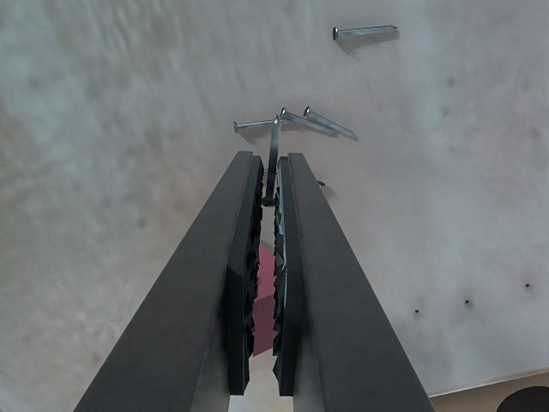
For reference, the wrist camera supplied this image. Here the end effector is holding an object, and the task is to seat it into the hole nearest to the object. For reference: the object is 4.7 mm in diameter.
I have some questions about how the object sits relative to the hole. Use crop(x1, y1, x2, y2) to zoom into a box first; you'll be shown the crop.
crop(100, 70, 410, 380)
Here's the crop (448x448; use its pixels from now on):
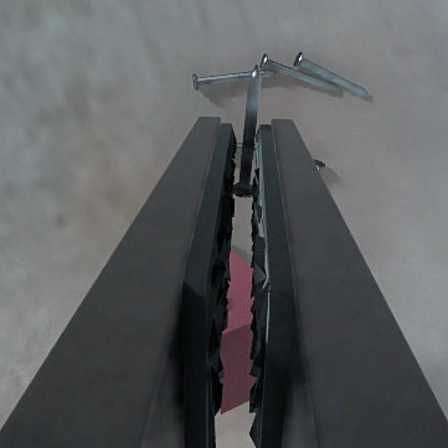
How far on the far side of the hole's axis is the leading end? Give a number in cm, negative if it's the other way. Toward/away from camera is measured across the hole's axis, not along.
-1.02
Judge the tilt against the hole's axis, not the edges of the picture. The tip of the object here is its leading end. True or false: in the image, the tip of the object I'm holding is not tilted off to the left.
False
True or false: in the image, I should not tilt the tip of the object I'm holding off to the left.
True
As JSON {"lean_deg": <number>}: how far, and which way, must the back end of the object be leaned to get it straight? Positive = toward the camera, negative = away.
{"lean_deg": -11}
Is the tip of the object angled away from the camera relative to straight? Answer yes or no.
yes
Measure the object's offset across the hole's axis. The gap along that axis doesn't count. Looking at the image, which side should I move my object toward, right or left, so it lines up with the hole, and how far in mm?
Left, 4.8 mm
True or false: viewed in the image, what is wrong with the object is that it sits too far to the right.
True
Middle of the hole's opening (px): [223, 304]
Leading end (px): [243, 191]
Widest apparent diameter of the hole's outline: 24 px
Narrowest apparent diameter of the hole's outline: 14 px
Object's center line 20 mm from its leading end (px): [254, 88]
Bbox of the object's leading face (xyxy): [231, 185, 255, 198]
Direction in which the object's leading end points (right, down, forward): [-0.10, 0.85, 0.53]
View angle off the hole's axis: 56 degrees
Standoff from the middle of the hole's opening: 3.14 cm
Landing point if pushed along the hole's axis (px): [246, 331]
